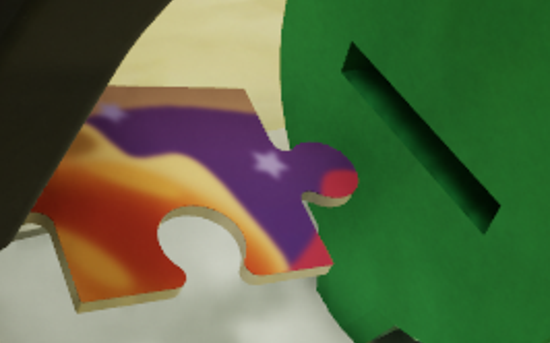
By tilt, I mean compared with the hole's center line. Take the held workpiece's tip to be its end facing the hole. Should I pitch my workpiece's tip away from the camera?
No.

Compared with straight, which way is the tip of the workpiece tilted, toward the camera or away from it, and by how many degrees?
Away from the camera, 2°

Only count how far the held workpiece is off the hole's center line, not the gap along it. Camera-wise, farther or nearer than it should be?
Farther

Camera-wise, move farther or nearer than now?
Nearer

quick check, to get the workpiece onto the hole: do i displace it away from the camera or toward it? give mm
toward the camera, 7 mm

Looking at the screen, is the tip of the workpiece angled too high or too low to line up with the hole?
Too low

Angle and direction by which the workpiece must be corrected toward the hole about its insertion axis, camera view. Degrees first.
5° counterclockwise

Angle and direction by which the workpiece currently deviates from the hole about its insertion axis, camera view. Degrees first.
5° clockwise

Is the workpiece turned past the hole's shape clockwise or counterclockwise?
clockwise

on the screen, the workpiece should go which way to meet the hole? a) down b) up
b

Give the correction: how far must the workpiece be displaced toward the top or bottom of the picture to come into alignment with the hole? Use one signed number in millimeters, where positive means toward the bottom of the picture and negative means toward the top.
-3 mm

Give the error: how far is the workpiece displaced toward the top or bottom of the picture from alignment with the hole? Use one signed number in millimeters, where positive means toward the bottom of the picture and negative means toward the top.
+3 mm
